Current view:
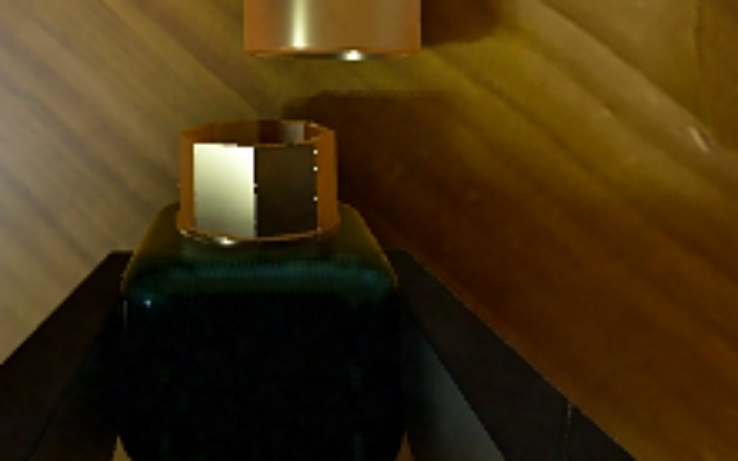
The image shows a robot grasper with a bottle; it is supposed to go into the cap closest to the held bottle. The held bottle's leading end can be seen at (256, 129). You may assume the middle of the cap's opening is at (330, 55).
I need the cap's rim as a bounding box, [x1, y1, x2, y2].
[253, 51, 409, 59]
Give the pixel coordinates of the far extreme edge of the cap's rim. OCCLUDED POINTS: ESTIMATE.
(326, 59)
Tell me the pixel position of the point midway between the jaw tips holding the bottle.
(244, 276)
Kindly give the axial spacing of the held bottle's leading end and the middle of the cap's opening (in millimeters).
12.4 mm
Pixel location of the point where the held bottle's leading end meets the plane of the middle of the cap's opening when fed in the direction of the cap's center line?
(256, 53)
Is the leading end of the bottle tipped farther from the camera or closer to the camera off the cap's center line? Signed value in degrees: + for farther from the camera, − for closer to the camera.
-4
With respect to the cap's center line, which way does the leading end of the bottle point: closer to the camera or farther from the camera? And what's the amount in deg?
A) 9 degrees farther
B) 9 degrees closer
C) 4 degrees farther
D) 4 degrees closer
D
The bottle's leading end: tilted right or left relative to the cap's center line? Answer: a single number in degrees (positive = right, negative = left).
-1
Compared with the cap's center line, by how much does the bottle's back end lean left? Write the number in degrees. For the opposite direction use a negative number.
-1
